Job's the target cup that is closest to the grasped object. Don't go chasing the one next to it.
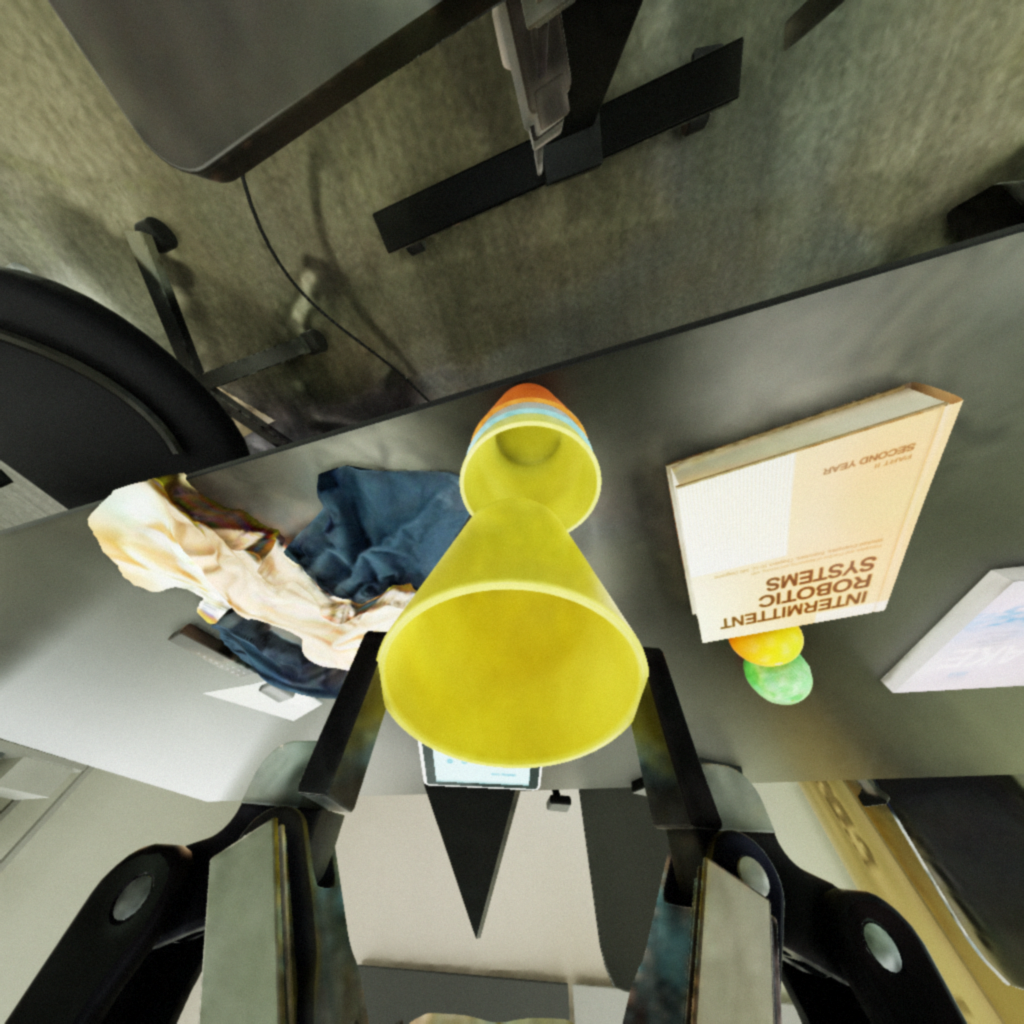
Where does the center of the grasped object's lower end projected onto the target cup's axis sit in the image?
[530, 514]
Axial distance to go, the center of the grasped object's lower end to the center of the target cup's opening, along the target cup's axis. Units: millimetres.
23 mm
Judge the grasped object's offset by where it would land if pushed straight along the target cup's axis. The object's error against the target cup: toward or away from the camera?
Away
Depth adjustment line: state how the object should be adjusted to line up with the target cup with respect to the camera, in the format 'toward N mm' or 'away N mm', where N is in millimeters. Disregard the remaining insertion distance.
toward 20 mm
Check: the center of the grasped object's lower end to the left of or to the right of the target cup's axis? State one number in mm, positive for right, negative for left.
-8
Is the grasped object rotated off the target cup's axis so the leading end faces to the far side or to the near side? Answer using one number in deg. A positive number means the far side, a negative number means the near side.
11.7
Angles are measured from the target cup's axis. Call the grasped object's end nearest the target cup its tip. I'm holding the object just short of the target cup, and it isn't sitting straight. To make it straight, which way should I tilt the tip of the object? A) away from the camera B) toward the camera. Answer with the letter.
B
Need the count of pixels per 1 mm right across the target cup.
1.8
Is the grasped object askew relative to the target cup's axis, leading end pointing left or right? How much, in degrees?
Left, 0.6°
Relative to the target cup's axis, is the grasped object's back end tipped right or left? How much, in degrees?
Right, 0.6°
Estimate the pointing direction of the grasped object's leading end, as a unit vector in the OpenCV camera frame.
[0.02, -0.41, 0.91]
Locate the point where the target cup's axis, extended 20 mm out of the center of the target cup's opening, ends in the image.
[530, 511]
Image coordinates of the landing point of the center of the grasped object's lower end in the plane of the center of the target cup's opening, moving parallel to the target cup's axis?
[515, 518]
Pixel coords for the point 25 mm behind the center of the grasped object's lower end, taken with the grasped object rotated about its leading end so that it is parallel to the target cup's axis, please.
[513, 580]
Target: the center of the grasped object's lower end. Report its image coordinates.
[514, 544]
